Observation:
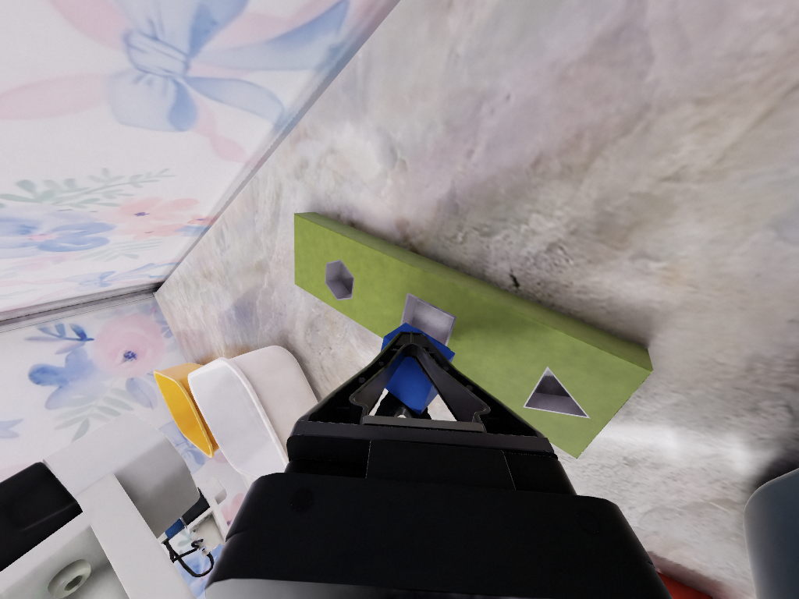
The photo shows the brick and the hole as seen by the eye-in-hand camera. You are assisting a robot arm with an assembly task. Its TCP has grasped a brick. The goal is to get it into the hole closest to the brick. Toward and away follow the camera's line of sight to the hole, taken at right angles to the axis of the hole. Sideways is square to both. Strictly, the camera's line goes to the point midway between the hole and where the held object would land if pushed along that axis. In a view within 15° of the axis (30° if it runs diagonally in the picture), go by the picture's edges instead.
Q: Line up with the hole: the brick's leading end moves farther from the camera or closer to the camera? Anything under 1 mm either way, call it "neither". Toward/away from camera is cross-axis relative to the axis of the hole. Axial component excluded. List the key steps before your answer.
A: Leading end at (426, 354), hole at (424, 327)
Gap along the axis ≈ 17.9 mm
Pushed straight in, it lands at (440, 341)
Its miss has a component of 3.3 px closer to the camera
Scale that way ≈ 1.23 px/mm
Offset = 3.3 / 1.23 = 2.7 mm
So: Farther
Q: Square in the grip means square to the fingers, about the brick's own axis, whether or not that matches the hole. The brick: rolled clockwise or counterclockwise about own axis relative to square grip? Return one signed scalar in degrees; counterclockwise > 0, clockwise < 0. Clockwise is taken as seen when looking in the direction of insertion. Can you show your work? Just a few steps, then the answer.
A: Across its leading end, its midline runs from (407, 342) to (445, 367)
Square in the fingers, that would run from (407, 344) to (446, 365)
So it's rolled about 8° clockwise
So: -8
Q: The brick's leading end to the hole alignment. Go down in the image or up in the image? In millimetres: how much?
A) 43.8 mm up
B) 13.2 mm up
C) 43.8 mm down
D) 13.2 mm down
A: B
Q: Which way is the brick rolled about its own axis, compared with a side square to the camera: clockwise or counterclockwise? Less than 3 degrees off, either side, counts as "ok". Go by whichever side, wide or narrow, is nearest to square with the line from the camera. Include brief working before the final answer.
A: Across its leading end, its midline runs from (407, 342) to (445, 367)
Square to the camera, that would run from (410, 337) to (442, 373)
So it's rolled about 21° counterclockwise
So: Counterclockwise
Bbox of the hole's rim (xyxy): [399, 294, 454, 359]
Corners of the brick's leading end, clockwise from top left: (412, 324), (453, 350), (439, 384), (402, 358)
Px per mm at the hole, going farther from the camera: 1.2
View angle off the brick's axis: 44 degrees
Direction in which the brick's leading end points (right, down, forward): [0.59, -0.31, 0.75]
